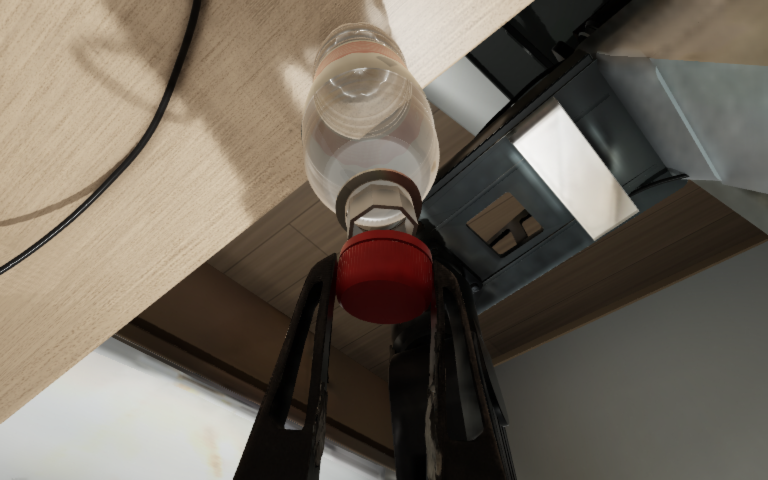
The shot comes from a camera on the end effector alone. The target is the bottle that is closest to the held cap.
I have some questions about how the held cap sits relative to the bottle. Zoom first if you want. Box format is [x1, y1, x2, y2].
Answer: [300, 140, 480, 320]
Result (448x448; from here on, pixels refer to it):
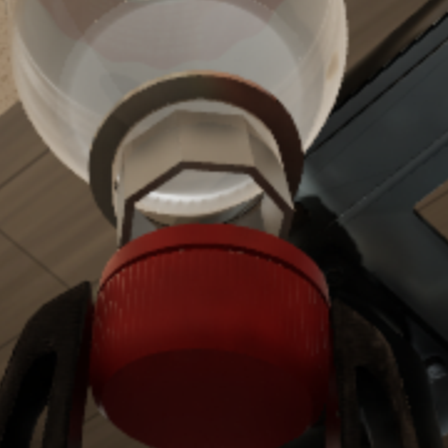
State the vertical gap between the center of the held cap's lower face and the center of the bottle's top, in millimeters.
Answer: 11.8 mm
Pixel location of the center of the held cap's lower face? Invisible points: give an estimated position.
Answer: (214, 297)
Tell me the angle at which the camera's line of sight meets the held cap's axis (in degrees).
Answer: 53°
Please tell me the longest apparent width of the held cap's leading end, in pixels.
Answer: 230 px
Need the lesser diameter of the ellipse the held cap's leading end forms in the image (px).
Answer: 137 px
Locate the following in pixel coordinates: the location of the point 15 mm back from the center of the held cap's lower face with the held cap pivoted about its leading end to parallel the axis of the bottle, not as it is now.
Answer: (225, 377)
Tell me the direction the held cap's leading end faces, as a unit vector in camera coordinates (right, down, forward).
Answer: [0.06, -0.77, 0.63]
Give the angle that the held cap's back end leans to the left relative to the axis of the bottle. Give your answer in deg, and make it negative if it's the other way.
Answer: 9
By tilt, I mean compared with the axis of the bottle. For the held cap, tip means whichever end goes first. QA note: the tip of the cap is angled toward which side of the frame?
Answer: Right
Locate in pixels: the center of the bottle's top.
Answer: (205, 232)
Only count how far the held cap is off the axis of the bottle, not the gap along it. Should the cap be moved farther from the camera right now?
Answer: No
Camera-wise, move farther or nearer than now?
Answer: Nearer
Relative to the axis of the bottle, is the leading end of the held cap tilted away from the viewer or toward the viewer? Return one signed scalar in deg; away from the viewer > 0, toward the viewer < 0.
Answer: -12
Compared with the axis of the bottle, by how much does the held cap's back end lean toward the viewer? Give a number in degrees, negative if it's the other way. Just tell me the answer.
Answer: -12
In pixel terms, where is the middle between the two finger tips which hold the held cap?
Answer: (211, 317)
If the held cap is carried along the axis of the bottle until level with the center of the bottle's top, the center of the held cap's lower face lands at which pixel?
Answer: (206, 243)
